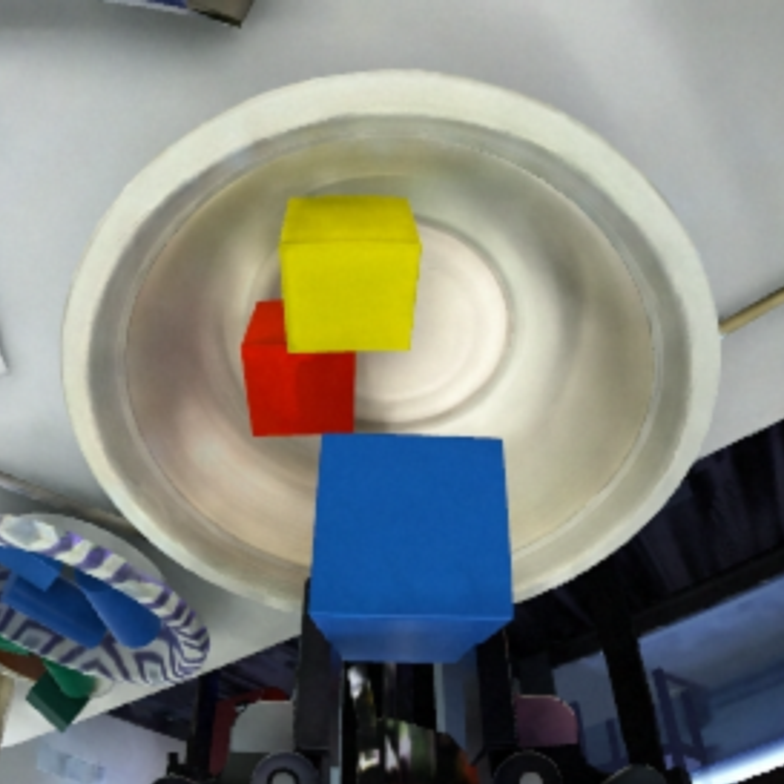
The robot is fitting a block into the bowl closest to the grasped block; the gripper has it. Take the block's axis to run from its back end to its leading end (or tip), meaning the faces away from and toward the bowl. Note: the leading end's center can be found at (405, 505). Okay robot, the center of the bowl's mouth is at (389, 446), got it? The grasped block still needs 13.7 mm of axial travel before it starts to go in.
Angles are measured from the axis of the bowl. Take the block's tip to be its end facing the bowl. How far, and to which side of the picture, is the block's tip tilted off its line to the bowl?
2° to the right
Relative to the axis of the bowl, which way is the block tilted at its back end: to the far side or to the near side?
far side
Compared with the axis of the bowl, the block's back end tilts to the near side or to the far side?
far side
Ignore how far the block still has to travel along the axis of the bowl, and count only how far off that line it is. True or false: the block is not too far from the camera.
False
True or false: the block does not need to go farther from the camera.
True
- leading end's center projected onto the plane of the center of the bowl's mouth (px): (404, 462)
